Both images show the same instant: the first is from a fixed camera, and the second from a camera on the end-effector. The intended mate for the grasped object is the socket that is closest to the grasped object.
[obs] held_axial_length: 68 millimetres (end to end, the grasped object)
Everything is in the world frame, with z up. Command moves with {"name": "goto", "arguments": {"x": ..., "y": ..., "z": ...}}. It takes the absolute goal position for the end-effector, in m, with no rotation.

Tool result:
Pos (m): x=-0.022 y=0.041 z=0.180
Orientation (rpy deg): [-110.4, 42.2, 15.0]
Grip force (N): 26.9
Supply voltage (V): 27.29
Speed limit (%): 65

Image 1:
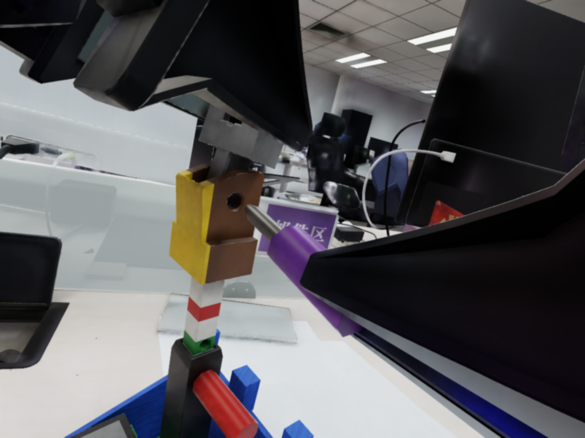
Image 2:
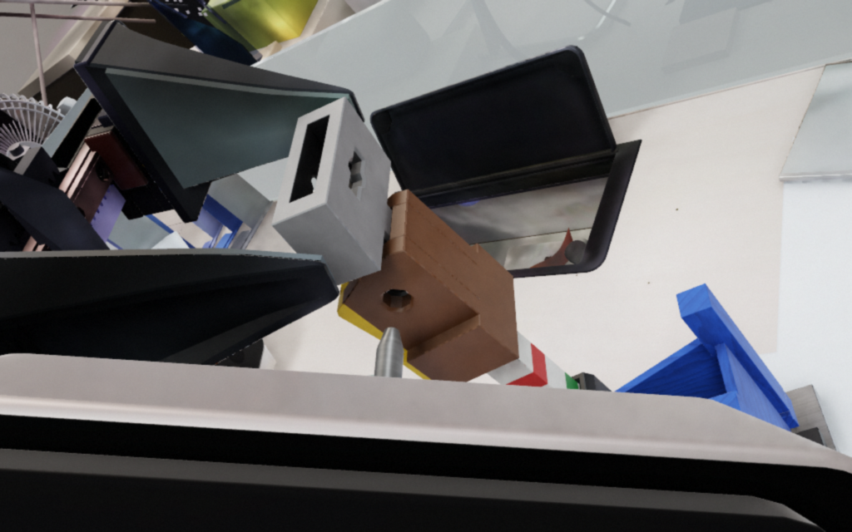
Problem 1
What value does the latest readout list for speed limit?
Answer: 65%
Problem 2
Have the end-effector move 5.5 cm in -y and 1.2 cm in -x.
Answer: {"name": "goto", "arguments": {"x": -0.034, "y": -0.014, "z": 0.180}}
